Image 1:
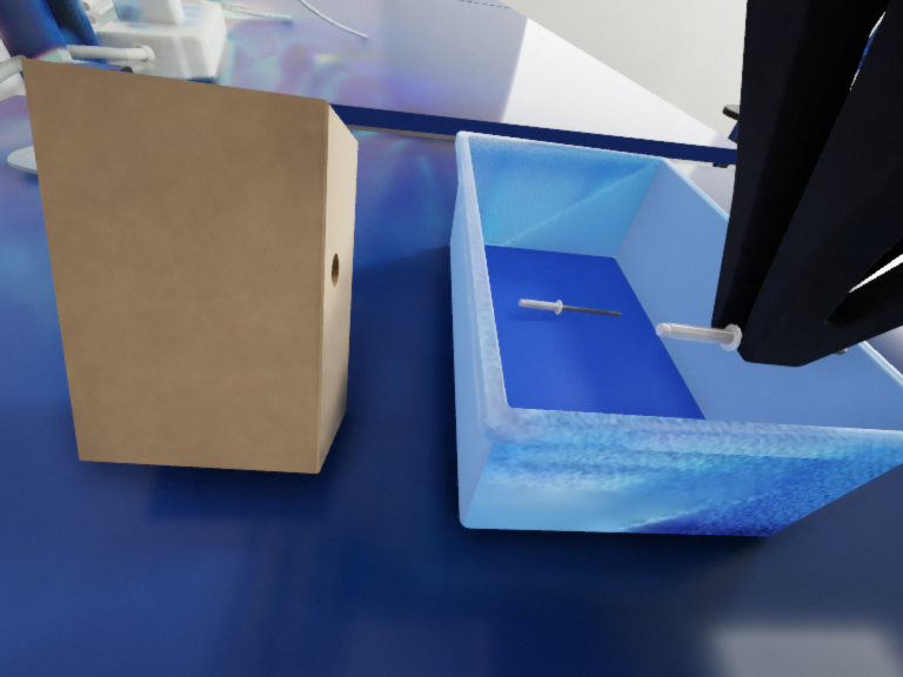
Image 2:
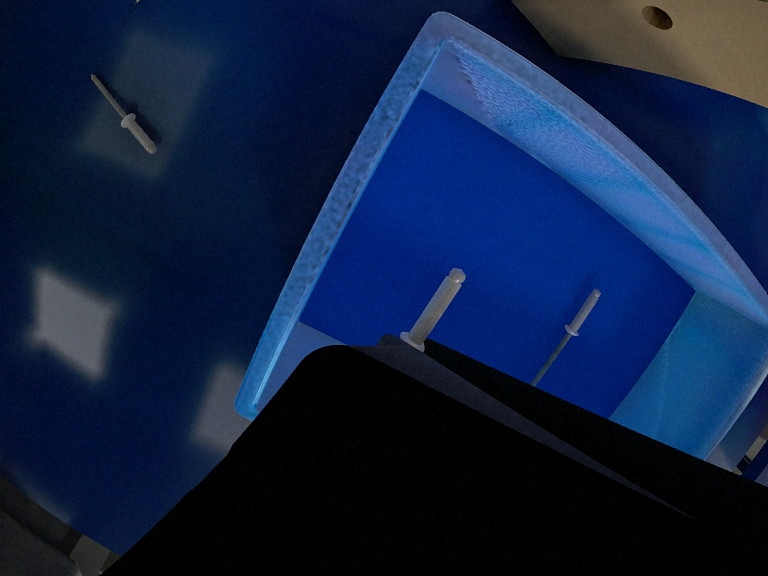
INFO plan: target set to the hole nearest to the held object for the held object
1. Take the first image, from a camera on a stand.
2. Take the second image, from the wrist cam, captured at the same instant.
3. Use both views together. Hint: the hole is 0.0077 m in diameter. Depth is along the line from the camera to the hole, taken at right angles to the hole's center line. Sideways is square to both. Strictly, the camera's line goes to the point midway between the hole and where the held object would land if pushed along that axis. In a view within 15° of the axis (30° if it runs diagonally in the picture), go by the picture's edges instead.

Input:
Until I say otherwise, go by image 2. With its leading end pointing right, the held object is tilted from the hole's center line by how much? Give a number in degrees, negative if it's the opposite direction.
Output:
+1
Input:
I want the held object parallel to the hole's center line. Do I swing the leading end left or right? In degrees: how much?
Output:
left, 1°
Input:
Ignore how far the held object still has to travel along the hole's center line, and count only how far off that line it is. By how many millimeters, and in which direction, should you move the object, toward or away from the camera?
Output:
4.5 mm away from the camera
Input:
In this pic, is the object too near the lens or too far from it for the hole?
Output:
Too near
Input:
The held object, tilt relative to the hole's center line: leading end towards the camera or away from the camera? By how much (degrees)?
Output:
0°
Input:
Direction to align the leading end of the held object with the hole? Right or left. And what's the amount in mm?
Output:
right, 9.6 mm
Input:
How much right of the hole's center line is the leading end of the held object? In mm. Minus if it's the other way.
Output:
-9.6
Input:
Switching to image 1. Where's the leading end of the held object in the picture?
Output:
(656, 329)
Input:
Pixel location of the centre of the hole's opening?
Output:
(335, 270)
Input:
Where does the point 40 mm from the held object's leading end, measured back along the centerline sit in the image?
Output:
(820, 347)
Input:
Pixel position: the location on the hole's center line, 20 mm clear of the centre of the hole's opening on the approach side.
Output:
(424, 279)
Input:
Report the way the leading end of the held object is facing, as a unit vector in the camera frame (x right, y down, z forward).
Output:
[-0.99, -0.11, -0.09]
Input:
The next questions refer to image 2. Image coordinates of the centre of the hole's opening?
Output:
(657, 17)
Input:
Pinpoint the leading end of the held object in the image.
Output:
(461, 269)
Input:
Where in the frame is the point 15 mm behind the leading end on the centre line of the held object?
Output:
(419, 332)
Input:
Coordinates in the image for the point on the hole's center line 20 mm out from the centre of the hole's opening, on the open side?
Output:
(627, 81)
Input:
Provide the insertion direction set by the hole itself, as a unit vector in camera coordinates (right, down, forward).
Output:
[0.49, -0.83, -0.27]
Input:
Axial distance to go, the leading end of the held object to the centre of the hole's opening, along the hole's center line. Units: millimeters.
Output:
72.1 mm
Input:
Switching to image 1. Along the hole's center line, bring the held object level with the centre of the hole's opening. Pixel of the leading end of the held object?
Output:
(324, 297)
